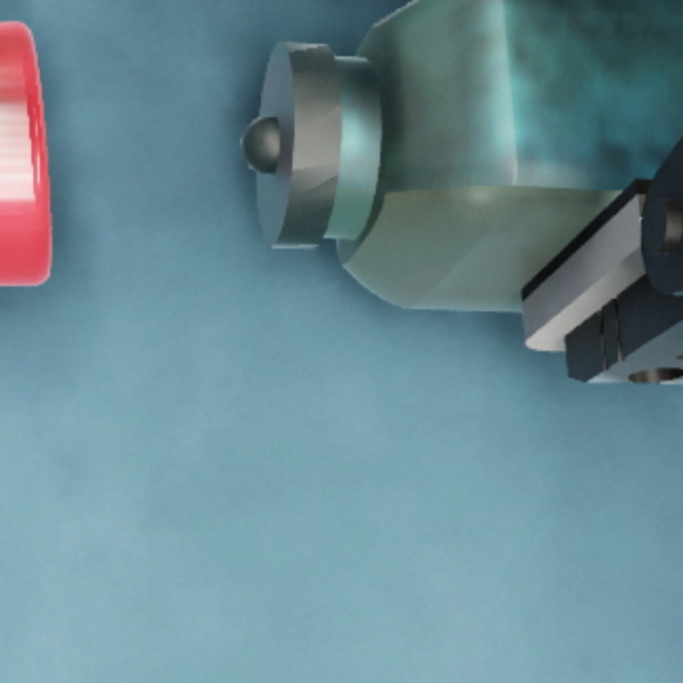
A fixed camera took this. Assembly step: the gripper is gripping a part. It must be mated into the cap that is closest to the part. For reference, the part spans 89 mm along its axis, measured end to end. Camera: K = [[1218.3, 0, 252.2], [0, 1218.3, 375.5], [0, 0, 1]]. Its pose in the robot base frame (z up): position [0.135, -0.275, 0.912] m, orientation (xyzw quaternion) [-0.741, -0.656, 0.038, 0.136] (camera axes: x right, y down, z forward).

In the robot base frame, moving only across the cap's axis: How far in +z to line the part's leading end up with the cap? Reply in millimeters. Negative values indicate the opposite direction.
0.5
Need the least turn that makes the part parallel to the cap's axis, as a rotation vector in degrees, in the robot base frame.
[-1, 0, 7]
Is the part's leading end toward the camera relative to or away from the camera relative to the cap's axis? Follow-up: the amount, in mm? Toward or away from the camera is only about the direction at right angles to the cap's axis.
Can't tell exactly from this view: somewhere between 11.0 mm toward and 6.0 mm away. I'd look again from closer, or from another side.
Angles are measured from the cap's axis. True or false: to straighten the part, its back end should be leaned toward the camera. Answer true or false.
false
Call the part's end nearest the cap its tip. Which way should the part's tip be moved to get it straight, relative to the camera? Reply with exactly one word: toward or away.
toward
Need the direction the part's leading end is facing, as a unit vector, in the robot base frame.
[-0.11, -0.99, 0.05]
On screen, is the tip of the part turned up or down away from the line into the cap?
up
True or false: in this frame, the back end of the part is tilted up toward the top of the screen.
False
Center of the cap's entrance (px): [39, 155]
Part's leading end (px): [240, 143]
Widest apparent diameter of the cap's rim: 229 px
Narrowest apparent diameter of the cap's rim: 13 px
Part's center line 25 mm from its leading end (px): [448, 155]
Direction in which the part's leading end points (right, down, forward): [-0.98, -0.02, -0.17]
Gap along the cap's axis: 23.1 mm
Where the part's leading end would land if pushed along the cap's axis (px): [38, 153]
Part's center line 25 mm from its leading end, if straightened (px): [444, 134]
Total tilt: 7°
